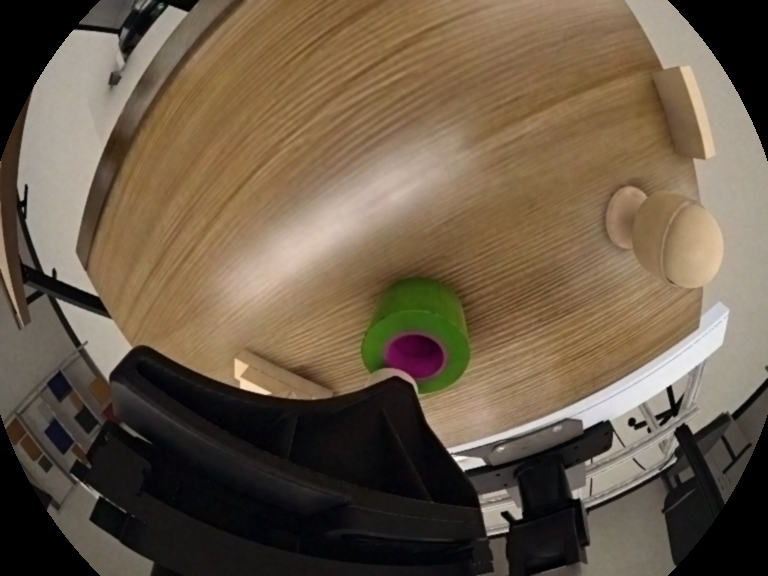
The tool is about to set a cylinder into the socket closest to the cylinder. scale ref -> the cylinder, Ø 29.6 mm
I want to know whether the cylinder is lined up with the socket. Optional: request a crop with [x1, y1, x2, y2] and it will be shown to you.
[340, 330, 480, 470]
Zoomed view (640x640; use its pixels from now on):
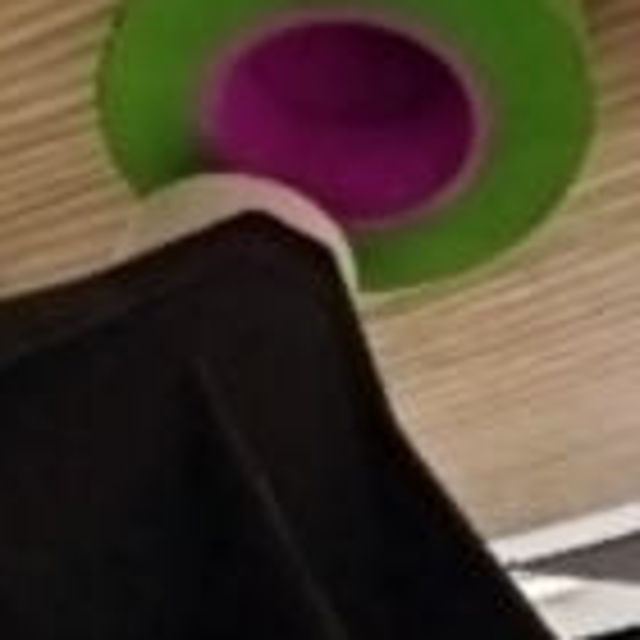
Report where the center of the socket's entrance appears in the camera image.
[343, 127]
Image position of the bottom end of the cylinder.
[237, 268]
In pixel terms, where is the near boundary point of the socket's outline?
[360, 21]
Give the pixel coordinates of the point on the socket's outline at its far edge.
[328, 220]
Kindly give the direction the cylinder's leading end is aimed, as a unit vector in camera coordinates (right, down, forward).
[0.15, -0.31, 0.94]
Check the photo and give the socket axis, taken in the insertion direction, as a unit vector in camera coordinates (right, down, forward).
[0.15, -0.44, 0.89]
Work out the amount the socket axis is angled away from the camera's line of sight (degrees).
40
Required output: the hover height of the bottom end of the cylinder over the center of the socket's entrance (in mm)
7.5
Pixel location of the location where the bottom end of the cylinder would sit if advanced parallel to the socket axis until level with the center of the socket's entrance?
[244, 226]
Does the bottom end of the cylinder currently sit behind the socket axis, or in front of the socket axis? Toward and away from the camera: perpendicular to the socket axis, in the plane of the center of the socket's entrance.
Behind
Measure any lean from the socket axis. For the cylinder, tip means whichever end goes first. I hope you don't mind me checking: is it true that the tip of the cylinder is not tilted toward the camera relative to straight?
Yes
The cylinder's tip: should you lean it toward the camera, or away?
toward
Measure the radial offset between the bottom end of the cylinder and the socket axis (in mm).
21.4
